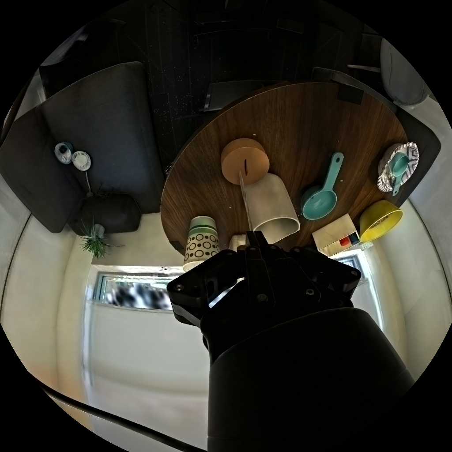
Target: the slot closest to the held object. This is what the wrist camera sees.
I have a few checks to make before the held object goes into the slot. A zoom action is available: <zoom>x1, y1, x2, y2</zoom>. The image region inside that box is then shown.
<zoom>170, 130, 300, 260</zoom>
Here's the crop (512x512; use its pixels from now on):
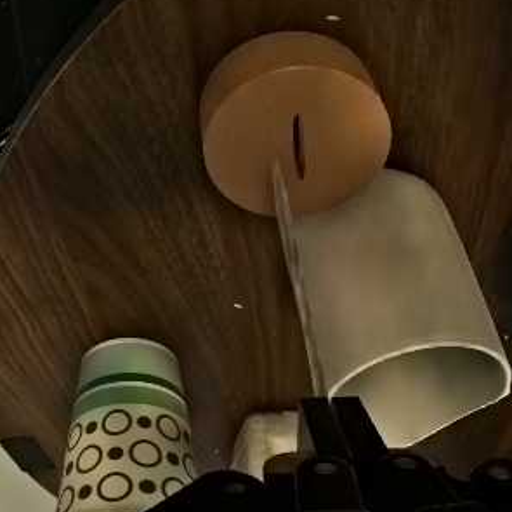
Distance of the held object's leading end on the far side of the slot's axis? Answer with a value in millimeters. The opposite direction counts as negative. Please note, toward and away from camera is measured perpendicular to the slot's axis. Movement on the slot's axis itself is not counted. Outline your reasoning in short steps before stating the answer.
Leading end at (278, 193), slot at (299, 148)
Gap along the axis ≈ 8.2 mm
Pushed straight in, it lands at (275, 180)
Its miss has a component of 25.7 px farther from the camera
Scale that way ≈ 2.01 px/mm
Offset = 25.7 / 2.01 = 12.8 mm
So: 12.8
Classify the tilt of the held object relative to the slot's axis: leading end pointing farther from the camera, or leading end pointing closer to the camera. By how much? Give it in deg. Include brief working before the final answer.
Leading end at (278, 193)
50 mm back along its center line: (296, 272)
If it were straight, that would be at (298, 291)
The difference has a component of 17.1 px closer to the camera
At about 2.01 px/mm, that's 17.1 / 2.01 = 8.5 mm
Its back end leans asin(8.5 / 50) = 10° that way, so its leading end points farther from the camera
So: farther, 10 degrees
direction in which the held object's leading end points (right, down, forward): [-0.05, -0.72, 0.69]
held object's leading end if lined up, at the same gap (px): (302, 161)
